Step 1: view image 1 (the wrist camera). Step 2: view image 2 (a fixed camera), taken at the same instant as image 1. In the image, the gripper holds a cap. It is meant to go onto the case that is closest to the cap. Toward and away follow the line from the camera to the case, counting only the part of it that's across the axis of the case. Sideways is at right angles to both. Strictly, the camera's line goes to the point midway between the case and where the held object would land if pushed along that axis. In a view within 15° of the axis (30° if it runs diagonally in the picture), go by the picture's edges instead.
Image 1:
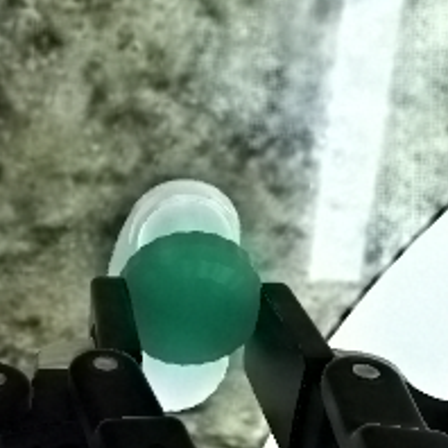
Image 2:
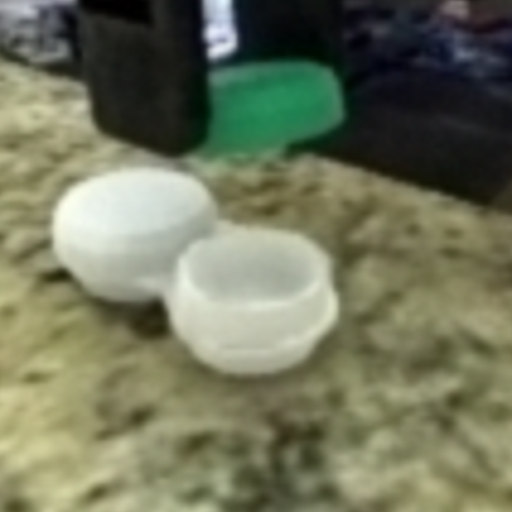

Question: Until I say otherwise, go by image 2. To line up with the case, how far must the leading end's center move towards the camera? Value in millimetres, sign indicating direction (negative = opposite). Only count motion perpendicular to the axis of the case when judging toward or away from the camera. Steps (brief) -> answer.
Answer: Image 2: leading end at (252, 131), case at (254, 263)
Image 1: leading end at (187, 291), case at (185, 246)
Let g be the gap along the axis, d the offset away from image 2's camera, and s the offset to the right in image 2
s ≈ -0.5 mm
In image 2 it looks 22.1 mm out along the axis: 0.86 g + 0.51 d = 22.1
In image 1 it looks -2.7 mm across the axis (right is positive): -0.94 d - 0.33 s = -2.7
Solving: g = 23.9 mm, d = 3.0 mm
So: 3.0
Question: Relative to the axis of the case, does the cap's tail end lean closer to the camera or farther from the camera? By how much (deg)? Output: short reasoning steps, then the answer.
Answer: If it were straight, the cap would be seen about 68° from end-on
It's seen about 79° from end-on
Its tail end leans 79 - 68 = 11° farther from the camera, so its leading end points closer to the camera
So: Farther, 11°
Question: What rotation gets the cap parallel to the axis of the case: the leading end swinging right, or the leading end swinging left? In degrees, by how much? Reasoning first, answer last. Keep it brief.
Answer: Leading end at (252, 131)
10 mm back along its center line: (242, 74)
If it were straight, that would be at (252, 75)
The difference has a component of 10.0 px left
At about 6.03 px/mm, that's 10.0 / 6.03 = 1.7 mm
Its tail end leans asin(1.7 / 10) = 10° that way, so its leading end points right
So: Left, 10°
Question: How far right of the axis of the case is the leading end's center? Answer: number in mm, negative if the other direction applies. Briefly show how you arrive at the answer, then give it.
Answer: Leading end at (252, 131), case at (254, 263)
Gap along the axis ≈ 24.0 mm
Pushed straight on, it lands at (251, 255)
Its miss has a component of 2.8 px left
Scale that way ≈ 5.67 px/mm
Offset = 2.8 / 5.67 = 0.5 mm
So: -0.5
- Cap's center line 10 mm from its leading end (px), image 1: (191, 318)
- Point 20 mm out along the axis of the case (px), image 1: (195, 275)
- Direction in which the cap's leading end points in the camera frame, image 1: [0.08, -0.60, 0.79]
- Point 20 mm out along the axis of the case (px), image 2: (255, 159)
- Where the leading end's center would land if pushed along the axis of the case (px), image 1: (176, 255)
